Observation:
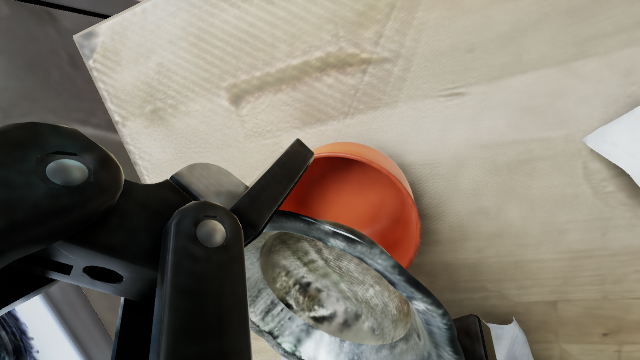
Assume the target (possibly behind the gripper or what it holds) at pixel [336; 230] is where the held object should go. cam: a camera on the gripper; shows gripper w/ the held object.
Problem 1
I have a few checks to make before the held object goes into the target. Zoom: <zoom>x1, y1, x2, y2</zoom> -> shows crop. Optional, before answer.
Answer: <zoom>260, 30, 590, 360</zoom>
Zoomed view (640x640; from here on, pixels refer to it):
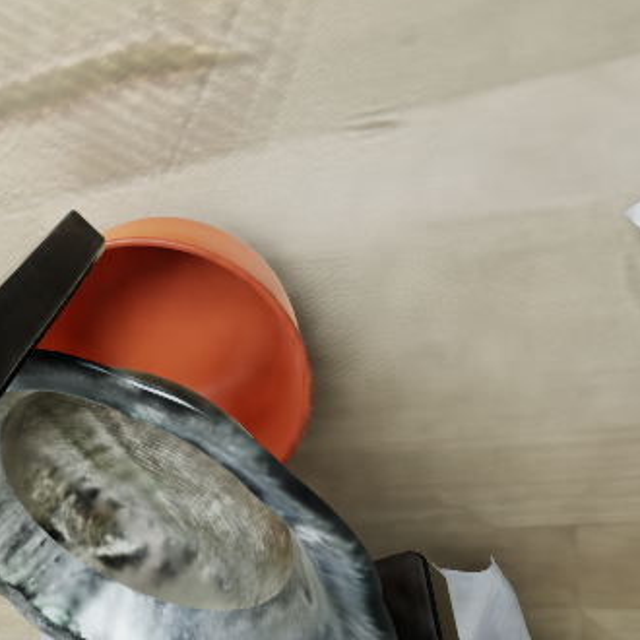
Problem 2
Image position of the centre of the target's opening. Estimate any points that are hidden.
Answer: (147,389)
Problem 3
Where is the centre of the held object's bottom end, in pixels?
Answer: (159,445)
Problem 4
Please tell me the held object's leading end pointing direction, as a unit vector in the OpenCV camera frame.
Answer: [0.41, -0.51, 0.75]
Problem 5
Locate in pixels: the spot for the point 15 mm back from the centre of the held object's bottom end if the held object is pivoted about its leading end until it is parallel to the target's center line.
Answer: (146,492)
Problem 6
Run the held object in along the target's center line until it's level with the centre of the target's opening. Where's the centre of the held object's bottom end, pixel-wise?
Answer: (168,411)
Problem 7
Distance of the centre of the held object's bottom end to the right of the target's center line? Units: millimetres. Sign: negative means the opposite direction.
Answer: 6.4
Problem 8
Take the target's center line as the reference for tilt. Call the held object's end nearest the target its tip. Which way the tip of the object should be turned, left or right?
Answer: It should be turned to the left.
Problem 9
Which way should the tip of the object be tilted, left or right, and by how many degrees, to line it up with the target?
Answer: Left, 8 degrees
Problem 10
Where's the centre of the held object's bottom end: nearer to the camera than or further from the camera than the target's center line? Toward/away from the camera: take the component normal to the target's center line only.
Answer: Further
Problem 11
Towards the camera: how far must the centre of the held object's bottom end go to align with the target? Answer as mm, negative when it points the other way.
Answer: 3.9
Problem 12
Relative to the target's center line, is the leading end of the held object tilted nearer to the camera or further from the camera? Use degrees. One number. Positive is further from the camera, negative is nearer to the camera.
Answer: -15
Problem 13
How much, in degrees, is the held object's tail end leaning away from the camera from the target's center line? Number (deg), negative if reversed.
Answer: 15
